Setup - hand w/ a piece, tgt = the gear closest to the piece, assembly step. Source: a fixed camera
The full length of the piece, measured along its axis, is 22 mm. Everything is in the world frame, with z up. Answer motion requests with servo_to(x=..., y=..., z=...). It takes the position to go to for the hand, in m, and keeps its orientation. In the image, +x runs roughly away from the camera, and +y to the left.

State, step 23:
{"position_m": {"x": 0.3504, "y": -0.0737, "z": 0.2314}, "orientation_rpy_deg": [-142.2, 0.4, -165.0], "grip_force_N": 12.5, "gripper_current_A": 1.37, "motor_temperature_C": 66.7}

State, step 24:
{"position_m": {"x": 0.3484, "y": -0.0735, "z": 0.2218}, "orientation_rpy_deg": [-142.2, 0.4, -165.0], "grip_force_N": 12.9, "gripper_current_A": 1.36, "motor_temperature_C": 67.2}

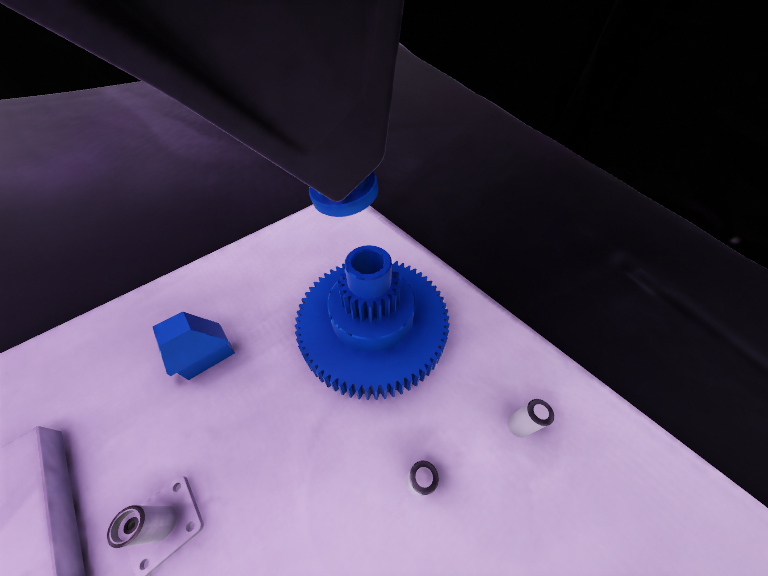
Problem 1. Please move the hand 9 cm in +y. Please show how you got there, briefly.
Now at {"x": 0.3484, "y": -0.0735, "z": 0.2218}
Move by {"x": 0.0000, "y": 0.0900, "z": 0.0000}
x: 0.3484 + 0.0000 = 0.3484
y: -0.0735 + 0.0900 = 0.0165
z: 0.2218 + 0.0000 = 0.2218
So: servo_to(x=0.3484, y=0.0165, z=0.2218)

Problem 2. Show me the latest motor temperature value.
67.2 C

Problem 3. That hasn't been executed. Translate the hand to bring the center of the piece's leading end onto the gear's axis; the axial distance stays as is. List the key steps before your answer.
Now at {"x": 0.3484, "y": -0.0735, "z": 0.2218}
Move by {"x": 0.0088, "y": -0.0037, "z": 0.0000}
x: 0.3484 + 0.0088 = 0.3572
y: -0.0735 - 0.0037 = -0.0772
z: 0.2218 + 0.0000 = 0.2218
So: servo_to(x=0.3572, y=-0.0772, z=0.2218)

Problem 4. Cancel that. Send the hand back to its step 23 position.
servo_to(x=0.3504, y=-0.0737, z=0.2314)
